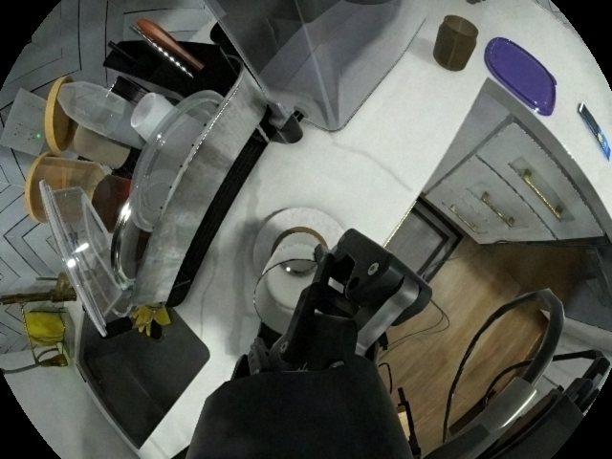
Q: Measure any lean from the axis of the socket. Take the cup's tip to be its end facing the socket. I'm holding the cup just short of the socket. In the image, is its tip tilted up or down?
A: Up
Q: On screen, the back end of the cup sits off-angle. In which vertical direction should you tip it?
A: Up
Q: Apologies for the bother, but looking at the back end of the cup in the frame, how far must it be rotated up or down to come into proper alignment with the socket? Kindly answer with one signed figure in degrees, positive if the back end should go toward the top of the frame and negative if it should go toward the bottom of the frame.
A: +19.8°
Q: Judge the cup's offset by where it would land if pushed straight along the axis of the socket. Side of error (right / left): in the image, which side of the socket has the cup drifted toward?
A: Right
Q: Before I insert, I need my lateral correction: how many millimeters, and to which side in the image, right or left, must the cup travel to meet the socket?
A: 5 mm, left
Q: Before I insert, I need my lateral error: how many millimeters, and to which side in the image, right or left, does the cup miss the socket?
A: 5 mm, right
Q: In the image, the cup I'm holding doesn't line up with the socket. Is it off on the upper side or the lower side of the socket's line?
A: upper
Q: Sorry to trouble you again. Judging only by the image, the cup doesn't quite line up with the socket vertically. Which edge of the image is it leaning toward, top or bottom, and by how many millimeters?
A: Top, 4 mm
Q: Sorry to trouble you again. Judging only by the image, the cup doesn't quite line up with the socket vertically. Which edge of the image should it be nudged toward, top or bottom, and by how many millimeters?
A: Bottom, 4 mm
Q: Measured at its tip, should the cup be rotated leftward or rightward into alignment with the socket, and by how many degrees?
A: Rightward, 13.6°
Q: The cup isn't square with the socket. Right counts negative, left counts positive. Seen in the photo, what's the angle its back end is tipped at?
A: -13.6°
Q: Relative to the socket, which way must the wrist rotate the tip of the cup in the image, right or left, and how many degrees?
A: Right, 13.6 degrees
